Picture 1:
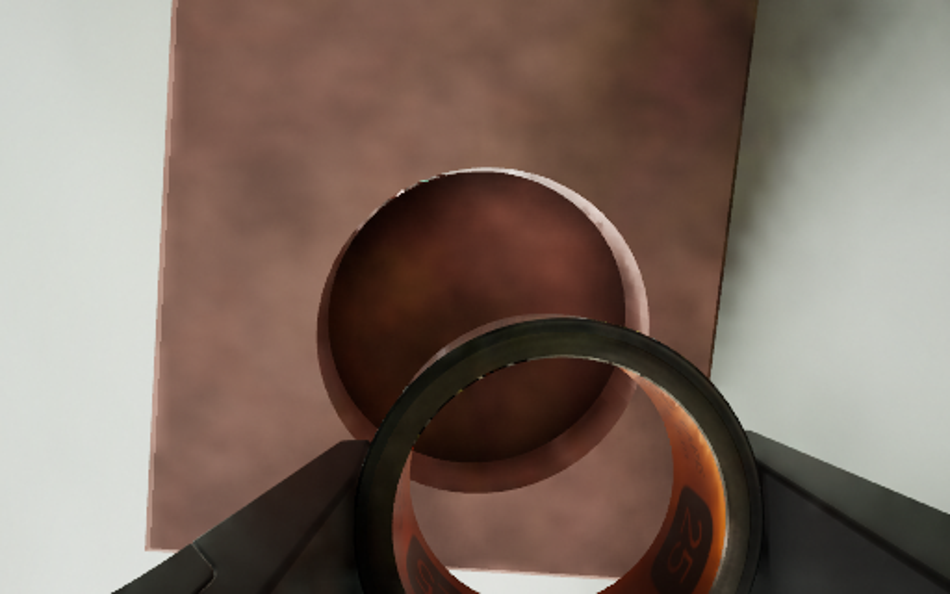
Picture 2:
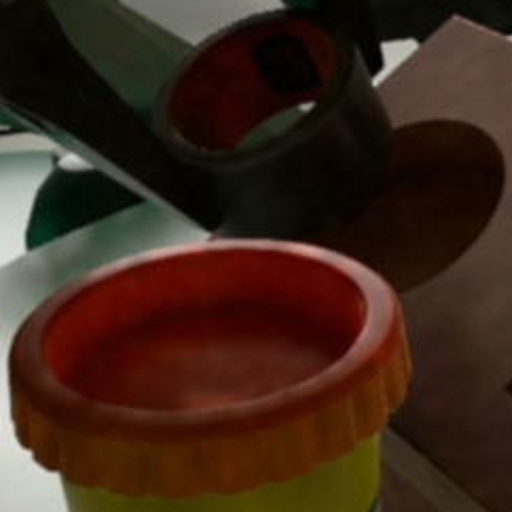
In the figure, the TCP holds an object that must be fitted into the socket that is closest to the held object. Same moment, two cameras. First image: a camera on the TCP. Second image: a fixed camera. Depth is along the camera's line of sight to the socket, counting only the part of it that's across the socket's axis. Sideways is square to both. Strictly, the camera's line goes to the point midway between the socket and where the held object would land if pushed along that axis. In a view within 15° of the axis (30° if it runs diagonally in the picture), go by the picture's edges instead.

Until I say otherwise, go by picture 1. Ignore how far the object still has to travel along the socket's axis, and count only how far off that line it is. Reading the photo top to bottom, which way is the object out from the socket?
Toward the bottom
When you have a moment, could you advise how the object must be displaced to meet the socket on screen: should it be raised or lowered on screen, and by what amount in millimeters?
Raised, 18 mm
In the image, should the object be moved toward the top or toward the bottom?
Top
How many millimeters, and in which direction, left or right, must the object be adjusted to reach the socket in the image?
7 mm, left
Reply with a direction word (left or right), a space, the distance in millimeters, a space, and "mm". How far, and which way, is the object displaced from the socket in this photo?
right 7 mm
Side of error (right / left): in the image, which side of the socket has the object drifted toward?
Right
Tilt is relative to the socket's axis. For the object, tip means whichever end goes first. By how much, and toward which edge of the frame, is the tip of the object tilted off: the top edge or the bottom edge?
7° toward the bottom edge
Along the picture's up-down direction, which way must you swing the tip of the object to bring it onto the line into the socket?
Upward
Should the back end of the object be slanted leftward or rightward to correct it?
It should be slanted rightward.
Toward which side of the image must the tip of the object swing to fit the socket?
Left
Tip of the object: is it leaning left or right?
Right.
